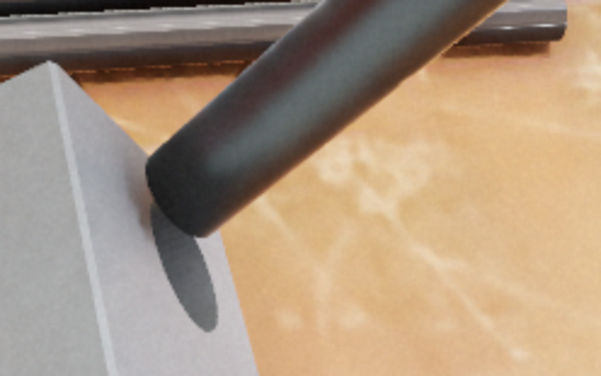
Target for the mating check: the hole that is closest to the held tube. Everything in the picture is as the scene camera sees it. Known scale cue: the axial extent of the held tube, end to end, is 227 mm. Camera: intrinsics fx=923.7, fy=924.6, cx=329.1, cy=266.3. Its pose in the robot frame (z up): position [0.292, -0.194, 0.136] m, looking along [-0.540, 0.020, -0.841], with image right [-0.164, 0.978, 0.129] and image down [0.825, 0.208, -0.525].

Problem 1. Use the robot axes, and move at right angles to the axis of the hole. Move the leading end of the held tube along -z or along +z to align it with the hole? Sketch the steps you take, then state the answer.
Move down in the image ≈ 7.3 mm, along [0.64, 0.58, -0.51]
Move farther from the camera ≈ 4.9 mm, along [-0.67, 0.09, -0.73]
z: 7.3 × -0.51 + 4.9 × -0.73 = -7.3 mm
=> -z

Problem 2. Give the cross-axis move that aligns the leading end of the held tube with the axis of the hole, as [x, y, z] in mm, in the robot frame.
[1.3, 4.7, -7.3]

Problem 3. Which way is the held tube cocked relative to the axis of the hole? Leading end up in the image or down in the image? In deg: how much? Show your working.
Leading end at (182, 194)
20 mm back along its center line: (313, 83)
If it were straight, that would be at (349, 120)
The difference has a component of 44.7 px up in the image
At about 9.85 px/mm, that's 44.7 / 9.85 = 4.5 mm
Its tail end leans asin(4.5 / 20) = 13° that way, so its leading end points down in the image
=> Down, 13°

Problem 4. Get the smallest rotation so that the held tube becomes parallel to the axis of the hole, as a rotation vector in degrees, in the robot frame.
[-20, -9, -1]

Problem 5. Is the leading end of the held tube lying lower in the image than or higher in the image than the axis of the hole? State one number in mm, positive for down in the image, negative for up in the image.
-7.3

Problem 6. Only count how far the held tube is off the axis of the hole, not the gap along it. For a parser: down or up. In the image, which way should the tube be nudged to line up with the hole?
down

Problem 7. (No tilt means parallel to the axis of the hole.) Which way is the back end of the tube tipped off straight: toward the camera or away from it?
The back end is tipped toward the camera.

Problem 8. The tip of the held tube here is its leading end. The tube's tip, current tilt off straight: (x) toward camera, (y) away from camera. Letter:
y

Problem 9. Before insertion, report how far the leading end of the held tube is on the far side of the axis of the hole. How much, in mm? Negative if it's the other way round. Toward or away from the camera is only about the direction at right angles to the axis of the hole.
-4.9

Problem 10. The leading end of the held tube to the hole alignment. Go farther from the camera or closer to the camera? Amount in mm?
Farther, 4.9 mm
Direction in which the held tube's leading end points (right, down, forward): [-0.73, 0.51, 0.46]
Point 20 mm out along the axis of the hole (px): (343, 196)
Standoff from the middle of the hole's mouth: 4.4 mm
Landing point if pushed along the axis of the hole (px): (146, 209)
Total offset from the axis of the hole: 8.8 mm
